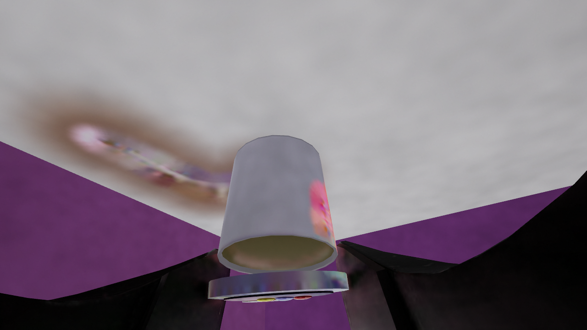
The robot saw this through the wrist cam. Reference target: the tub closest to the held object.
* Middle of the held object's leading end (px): [278, 279]
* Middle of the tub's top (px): [278, 258]
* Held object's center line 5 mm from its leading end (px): [279, 294]
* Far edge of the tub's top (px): [278, 270]
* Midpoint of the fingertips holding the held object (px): [278, 243]
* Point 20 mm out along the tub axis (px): [278, 319]
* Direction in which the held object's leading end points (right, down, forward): [-0.06, -0.89, 0.45]
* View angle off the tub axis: 71 deg
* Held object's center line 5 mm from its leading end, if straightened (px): [278, 294]
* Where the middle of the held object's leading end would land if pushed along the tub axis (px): [278, 258]

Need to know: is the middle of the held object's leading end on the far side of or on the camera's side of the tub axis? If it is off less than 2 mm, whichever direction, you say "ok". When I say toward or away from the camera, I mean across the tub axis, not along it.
ok

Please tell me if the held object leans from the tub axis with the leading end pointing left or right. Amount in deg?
Left, 2 deg

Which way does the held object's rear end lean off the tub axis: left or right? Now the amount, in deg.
Right, 2 deg

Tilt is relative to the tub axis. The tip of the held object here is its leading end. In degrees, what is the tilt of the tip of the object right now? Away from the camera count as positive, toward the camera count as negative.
-10°
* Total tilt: 11 deg
